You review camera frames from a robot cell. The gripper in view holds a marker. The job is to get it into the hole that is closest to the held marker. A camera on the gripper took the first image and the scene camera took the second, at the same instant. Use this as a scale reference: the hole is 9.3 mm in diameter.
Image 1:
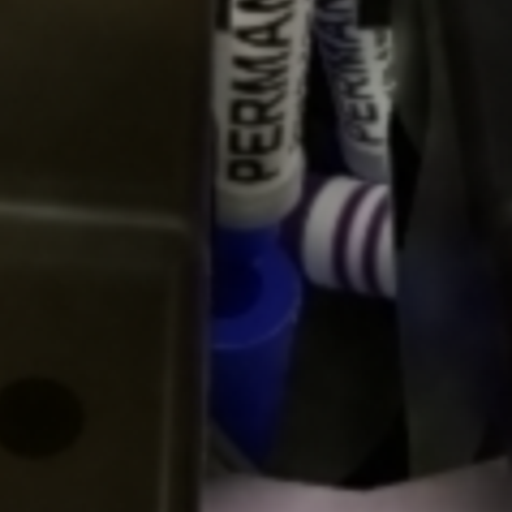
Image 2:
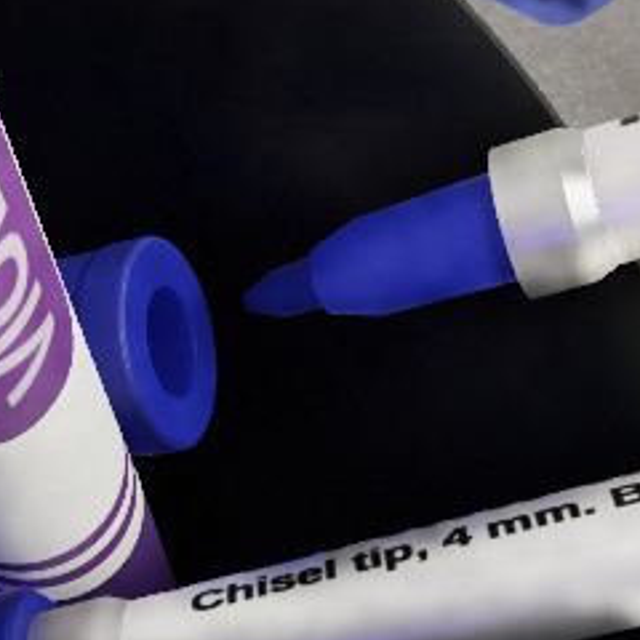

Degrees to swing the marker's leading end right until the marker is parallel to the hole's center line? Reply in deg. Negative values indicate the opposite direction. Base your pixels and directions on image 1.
-1
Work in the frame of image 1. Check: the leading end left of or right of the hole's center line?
Right
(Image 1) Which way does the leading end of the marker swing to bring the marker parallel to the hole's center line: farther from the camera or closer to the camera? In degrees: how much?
Closer, 6 deg
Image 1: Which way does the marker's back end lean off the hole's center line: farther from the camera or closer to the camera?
Closer
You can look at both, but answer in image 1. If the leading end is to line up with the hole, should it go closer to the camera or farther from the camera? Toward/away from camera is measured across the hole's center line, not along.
Farther
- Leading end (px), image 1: [239, 267]
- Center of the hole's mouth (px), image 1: [220, 285]
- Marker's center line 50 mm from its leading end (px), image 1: [253, 54]
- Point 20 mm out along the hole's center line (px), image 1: [227, 200]
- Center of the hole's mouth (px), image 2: [172, 342]
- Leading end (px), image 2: [245, 303]
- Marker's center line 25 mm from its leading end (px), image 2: [538, 218]
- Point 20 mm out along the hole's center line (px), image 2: [391, 305]
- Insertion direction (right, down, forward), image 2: [-0.90, 0.15, 0.40]
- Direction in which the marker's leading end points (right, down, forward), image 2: [-0.89, 0.24, 0.39]
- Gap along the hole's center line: 8.1 mm
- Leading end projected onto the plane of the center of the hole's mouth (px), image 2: [160, 318]
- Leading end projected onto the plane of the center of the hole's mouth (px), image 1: [236, 299]
